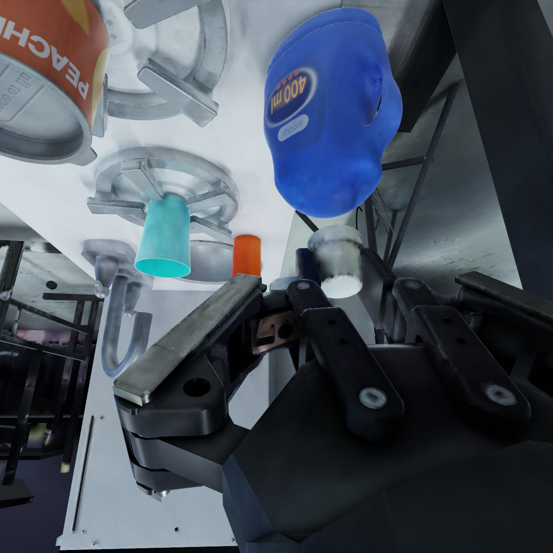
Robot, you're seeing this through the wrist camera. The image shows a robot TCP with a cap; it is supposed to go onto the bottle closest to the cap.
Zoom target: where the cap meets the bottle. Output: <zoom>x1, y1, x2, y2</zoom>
<zoom>230, 160, 400, 330</zoom>
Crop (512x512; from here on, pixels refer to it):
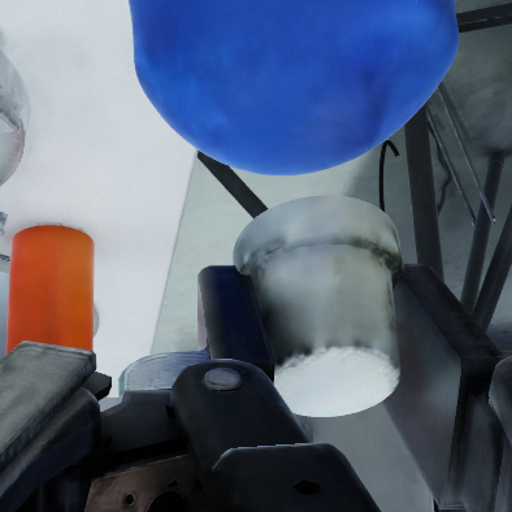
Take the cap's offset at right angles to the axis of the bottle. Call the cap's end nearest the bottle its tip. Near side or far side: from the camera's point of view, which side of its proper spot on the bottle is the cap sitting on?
Near side
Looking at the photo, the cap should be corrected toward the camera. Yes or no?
No
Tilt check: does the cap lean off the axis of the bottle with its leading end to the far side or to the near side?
far side
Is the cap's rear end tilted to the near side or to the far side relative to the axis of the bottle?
near side
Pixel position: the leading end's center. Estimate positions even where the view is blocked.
[314, 248]
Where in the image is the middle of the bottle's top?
[310, 154]
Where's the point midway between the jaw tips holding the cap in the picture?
[310, 324]
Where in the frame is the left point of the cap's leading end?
[232, 258]
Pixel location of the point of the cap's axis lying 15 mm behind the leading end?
[325, 328]
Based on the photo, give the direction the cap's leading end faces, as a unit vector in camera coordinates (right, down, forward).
[-0.01, -0.83, 0.55]
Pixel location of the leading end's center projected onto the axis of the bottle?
[317, 252]
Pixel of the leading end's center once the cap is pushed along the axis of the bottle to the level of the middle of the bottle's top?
[308, 149]
